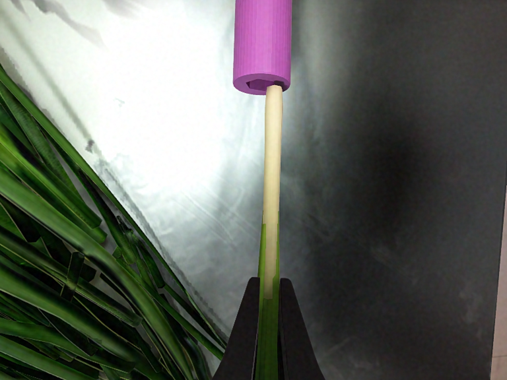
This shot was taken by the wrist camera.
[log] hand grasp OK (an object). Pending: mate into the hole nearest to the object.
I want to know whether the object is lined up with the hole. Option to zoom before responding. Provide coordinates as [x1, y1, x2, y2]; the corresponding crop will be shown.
[200, 50, 340, 190]
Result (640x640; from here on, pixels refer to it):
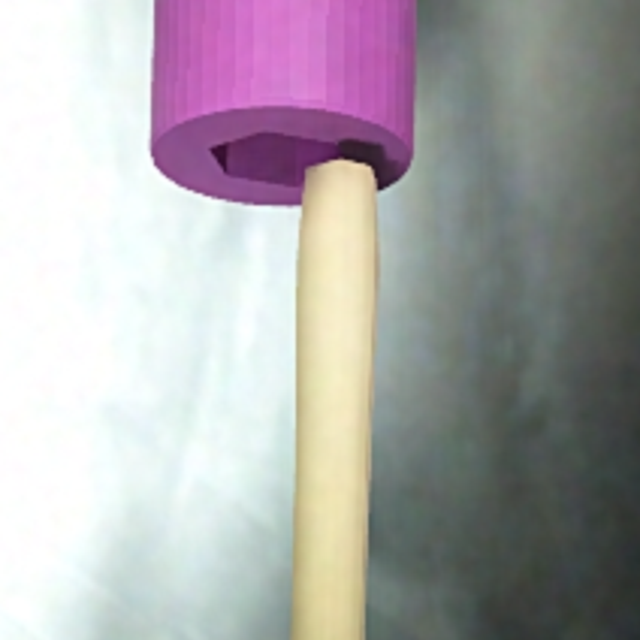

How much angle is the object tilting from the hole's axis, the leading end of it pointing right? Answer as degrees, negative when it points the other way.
0
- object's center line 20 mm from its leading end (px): (334,404)
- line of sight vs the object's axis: 68°

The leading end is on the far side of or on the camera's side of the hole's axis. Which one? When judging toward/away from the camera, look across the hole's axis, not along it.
camera's side
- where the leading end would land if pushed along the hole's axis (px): (342,137)
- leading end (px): (341,159)
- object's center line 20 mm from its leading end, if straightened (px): (336,404)

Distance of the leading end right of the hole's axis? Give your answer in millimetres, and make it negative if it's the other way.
+4.9

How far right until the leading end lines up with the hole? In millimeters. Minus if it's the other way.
-4.9
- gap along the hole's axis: 1.8 mm
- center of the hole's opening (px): (281,160)
